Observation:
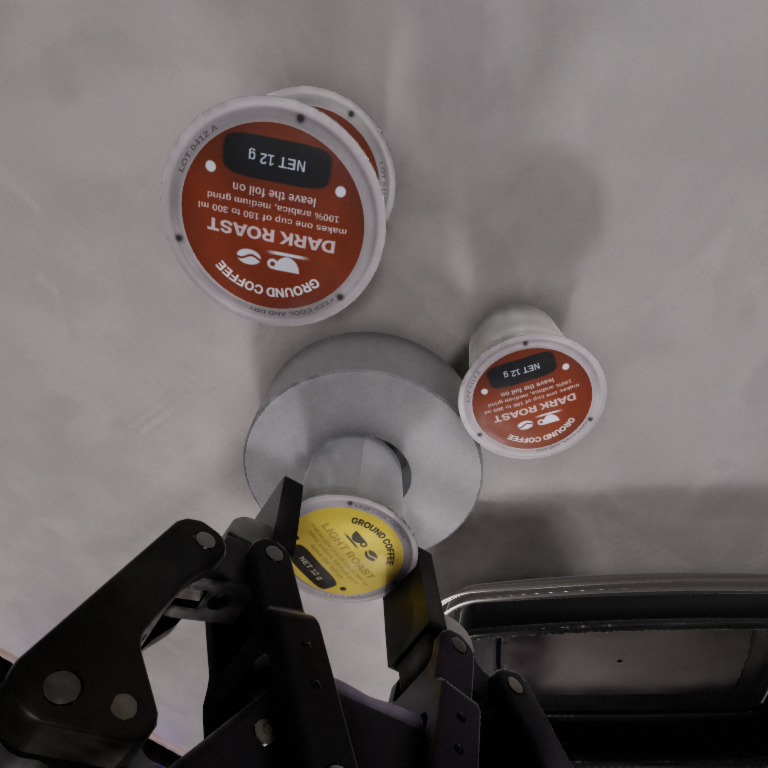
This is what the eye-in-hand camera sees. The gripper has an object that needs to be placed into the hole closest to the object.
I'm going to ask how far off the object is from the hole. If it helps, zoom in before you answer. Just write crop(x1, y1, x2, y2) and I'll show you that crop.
crop(250, 380, 470, 600)
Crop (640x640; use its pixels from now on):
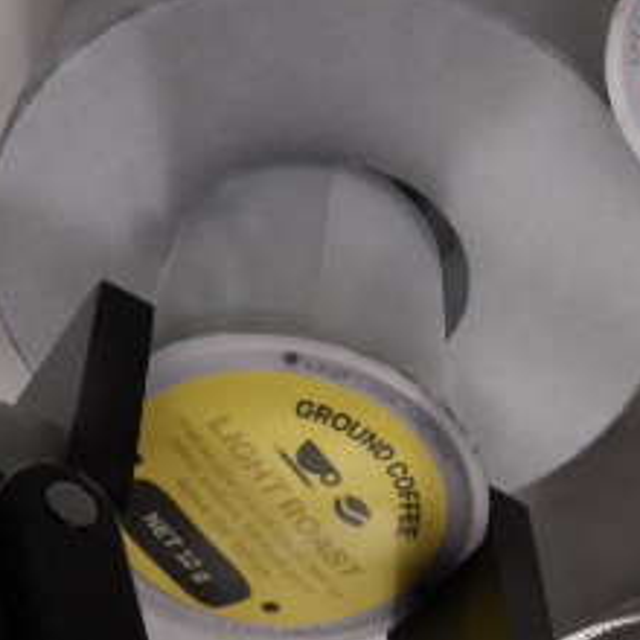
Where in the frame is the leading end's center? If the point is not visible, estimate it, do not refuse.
(308, 261)
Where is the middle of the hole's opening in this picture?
(325, 278)
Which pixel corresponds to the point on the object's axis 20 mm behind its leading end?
(293, 358)
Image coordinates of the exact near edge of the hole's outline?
(344, 161)
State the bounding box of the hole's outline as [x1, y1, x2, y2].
[183, 159, 470, 387]
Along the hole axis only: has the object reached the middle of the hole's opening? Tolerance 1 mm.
yes
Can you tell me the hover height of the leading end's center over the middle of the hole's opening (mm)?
0.6
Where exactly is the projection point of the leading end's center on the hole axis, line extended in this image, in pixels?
(325, 280)
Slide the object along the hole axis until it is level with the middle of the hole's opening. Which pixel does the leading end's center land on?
(309, 258)
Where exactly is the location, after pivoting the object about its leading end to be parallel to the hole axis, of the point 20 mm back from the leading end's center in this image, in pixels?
(292, 358)
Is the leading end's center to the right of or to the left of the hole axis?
left
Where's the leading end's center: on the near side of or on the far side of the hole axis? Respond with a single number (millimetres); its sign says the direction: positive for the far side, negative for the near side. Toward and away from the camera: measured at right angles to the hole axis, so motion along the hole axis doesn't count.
-3.0
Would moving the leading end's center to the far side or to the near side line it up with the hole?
far side
